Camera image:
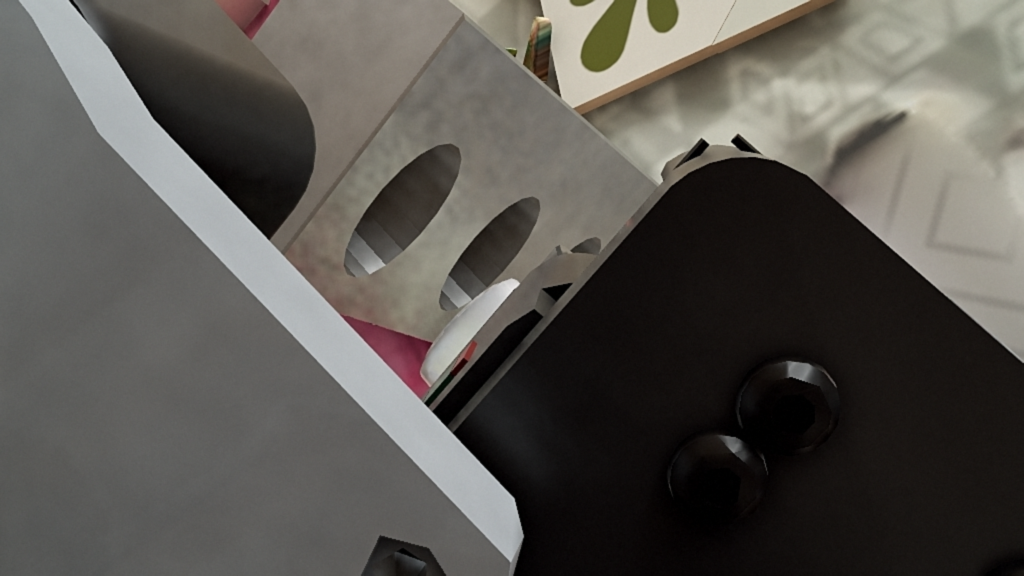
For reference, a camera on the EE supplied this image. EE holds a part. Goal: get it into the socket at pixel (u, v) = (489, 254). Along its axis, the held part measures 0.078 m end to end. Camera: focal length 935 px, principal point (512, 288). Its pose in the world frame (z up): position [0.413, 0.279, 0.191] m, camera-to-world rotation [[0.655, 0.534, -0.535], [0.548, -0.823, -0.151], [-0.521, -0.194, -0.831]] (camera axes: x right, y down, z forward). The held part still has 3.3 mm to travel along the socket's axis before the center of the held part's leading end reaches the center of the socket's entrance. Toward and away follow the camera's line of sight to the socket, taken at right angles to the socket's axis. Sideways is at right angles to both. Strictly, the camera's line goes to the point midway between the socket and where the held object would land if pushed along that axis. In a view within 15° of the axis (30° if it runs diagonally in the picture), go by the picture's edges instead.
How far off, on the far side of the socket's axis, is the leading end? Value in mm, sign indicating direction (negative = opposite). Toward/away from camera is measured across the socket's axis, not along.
5.5
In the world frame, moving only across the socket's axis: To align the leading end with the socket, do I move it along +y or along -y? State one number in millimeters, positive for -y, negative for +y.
-13.0
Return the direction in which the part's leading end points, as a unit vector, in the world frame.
[-0.97, 0.16, 0.16]
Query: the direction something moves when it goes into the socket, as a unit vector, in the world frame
[-1.00, 0.09, 0.00]
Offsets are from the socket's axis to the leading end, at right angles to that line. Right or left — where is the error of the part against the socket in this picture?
Left
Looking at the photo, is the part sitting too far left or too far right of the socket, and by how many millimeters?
Too far left, 12.0 mm
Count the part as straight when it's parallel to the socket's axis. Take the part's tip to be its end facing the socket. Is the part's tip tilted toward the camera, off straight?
Yes.
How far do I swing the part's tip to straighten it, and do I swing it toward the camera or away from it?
10°, away from the camera
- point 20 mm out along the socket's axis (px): (559, 324)
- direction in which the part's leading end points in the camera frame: [-0.63, -0.68, 0.37]
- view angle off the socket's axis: 56°
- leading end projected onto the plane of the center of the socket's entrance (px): (453, 312)
